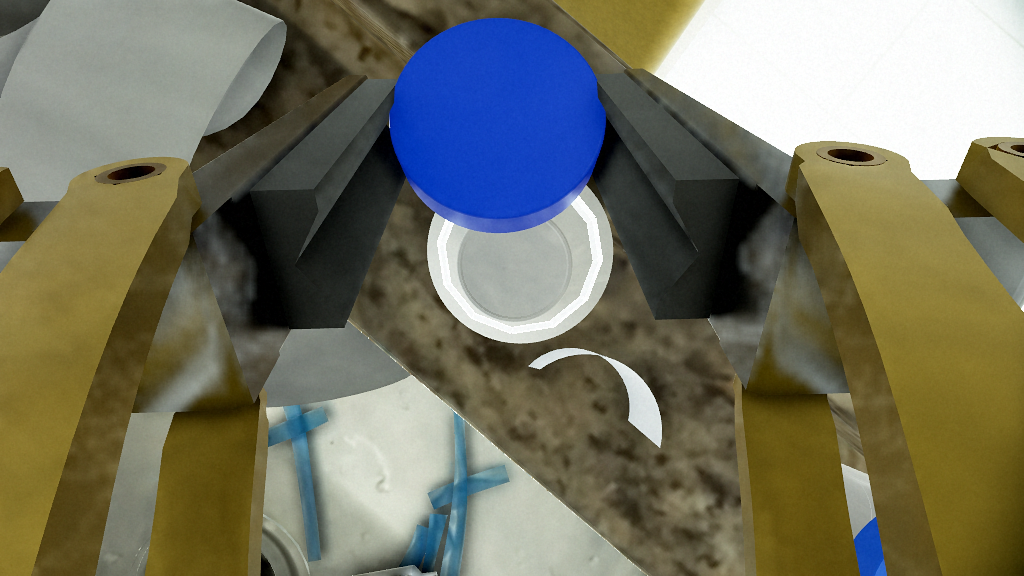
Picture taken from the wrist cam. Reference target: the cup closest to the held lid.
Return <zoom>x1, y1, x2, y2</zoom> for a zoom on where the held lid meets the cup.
<zoom>260, 0, 780, 520</zoom>
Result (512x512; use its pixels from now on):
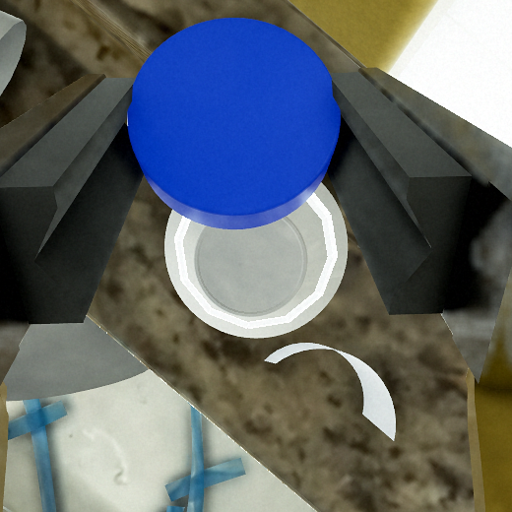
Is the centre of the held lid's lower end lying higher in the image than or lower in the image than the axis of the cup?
Higher
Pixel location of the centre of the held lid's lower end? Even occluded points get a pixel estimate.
x=234, y=134
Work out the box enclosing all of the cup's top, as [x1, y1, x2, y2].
[175, 166, 336, 327]
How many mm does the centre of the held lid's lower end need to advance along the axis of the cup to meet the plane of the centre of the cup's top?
Hard to tell when looking along the axis: roughly 1 to 15 mm. A side view would settle it.
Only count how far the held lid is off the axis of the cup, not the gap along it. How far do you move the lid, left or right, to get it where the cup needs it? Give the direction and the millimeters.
5.2 mm right
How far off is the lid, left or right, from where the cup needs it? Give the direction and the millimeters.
5.2 mm left
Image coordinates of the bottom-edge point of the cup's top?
x=256, y=329
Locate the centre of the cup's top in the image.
x=256, y=247
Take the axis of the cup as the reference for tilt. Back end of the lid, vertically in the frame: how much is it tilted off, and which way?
9.3°, up
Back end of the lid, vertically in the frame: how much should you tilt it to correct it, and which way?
9.3°, down
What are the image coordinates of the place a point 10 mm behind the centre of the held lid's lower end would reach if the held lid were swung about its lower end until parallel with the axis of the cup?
x=234, y=119
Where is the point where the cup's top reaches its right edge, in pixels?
x=337, y=247
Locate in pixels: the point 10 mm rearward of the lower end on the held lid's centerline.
x=233, y=112
